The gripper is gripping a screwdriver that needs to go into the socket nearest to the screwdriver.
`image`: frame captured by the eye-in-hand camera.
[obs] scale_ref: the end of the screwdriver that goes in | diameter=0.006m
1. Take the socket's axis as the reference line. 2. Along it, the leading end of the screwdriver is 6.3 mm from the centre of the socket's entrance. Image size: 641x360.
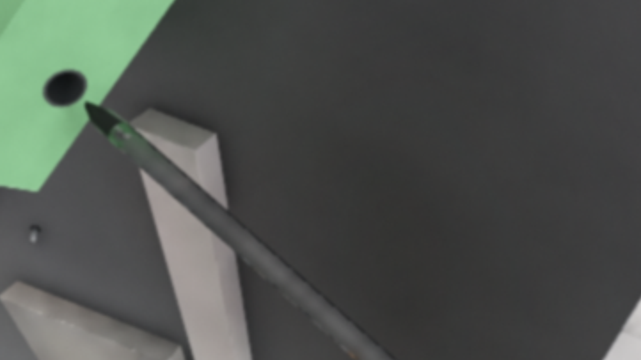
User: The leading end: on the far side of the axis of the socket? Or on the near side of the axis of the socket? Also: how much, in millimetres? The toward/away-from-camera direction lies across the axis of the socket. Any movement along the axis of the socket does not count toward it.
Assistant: Far side, 0.1 mm

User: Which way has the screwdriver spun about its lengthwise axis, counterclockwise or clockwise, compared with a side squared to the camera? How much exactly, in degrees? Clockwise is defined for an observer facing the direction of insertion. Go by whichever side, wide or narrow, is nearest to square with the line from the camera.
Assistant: Counterclockwise, 17.6 deg

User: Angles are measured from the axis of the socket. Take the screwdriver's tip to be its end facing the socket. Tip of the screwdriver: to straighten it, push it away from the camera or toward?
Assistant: Toward

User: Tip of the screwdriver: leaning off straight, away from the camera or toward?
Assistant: Away

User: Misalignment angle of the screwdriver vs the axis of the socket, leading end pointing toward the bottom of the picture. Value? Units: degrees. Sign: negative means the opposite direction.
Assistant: 0.5
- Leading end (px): [87, 103]
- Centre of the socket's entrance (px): [65, 88]
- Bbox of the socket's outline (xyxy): [46, 72, 84, 104]
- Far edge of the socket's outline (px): [77, 98]
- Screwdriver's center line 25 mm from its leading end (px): [158, 167]
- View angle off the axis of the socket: 48.9 deg
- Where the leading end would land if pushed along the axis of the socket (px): [68, 86]
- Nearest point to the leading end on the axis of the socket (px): [84, 105]
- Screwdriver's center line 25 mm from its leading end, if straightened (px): [161, 170]
